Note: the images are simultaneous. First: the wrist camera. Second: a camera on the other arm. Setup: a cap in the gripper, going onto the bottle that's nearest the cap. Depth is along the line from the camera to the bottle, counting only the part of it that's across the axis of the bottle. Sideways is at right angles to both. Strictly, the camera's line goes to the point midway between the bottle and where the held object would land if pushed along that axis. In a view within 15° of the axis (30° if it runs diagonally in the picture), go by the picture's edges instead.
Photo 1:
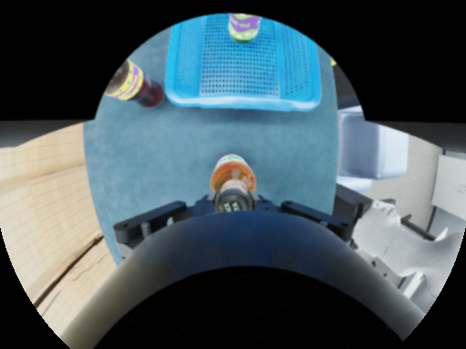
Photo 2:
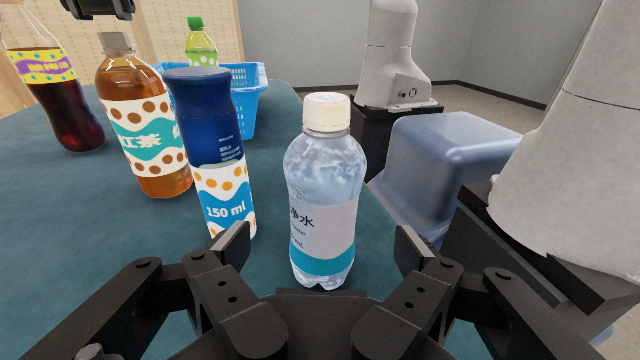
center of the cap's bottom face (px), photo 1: (232, 201)
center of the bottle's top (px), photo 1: (234, 197)
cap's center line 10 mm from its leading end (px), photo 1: (233, 206)
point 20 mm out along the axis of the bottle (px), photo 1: (235, 204)
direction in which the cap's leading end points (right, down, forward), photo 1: [-0.01, -0.24, 0.97]
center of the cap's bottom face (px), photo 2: (103, 14)
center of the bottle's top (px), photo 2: (112, 32)
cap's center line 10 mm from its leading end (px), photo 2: (97, 2)
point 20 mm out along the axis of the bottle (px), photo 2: (102, 8)
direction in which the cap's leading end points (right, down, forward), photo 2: [-0.01, 0.82, 0.57]
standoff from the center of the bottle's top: 14.6 mm
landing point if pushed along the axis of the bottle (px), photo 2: (109, 32)
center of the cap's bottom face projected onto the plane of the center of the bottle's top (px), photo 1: (232, 197)
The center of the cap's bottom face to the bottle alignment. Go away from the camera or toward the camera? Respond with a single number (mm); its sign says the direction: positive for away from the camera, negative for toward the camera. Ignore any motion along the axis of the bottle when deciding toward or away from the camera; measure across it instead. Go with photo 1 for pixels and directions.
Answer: 1.2
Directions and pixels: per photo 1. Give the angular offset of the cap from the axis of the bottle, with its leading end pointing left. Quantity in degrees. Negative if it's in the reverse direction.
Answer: -1
